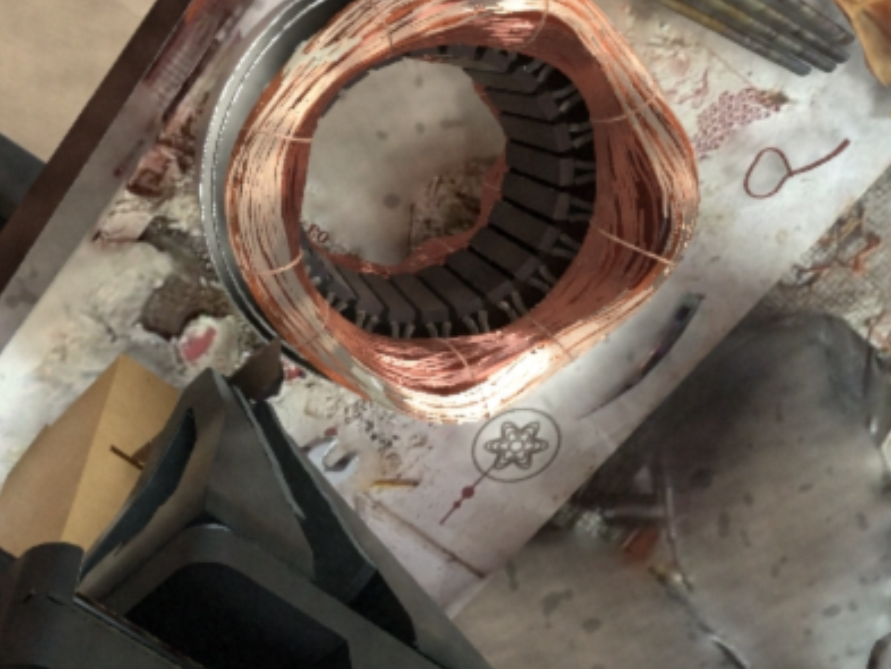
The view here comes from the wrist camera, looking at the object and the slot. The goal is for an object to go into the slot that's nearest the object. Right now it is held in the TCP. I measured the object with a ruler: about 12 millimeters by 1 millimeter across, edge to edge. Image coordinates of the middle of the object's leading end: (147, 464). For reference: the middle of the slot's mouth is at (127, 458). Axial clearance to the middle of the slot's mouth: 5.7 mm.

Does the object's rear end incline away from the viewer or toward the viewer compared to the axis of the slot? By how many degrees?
1° toward
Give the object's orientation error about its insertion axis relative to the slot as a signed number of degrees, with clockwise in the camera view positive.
-11°
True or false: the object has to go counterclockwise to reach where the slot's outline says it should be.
False.
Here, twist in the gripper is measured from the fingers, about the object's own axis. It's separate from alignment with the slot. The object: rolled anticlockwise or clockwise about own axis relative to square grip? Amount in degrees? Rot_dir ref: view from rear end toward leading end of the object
10° anticlockwise
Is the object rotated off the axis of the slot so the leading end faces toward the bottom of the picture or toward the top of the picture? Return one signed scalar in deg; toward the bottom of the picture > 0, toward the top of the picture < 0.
0
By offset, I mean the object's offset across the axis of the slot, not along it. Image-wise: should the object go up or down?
Up
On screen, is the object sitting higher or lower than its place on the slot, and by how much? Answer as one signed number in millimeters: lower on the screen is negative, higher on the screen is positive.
-5.0 mm
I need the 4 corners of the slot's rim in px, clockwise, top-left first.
(111, 444), (145, 466), (144, 473), (109, 450)
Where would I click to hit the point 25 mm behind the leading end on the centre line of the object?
(198, 420)
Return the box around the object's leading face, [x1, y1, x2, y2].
[131, 455, 164, 472]
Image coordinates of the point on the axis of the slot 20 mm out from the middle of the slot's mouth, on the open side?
(166, 424)
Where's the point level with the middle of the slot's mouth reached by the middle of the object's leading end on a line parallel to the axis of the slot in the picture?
(137, 473)
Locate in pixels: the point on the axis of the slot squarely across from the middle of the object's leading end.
(138, 449)
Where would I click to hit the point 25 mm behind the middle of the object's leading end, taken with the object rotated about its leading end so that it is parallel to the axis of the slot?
(198, 420)
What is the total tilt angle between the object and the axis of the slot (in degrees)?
1
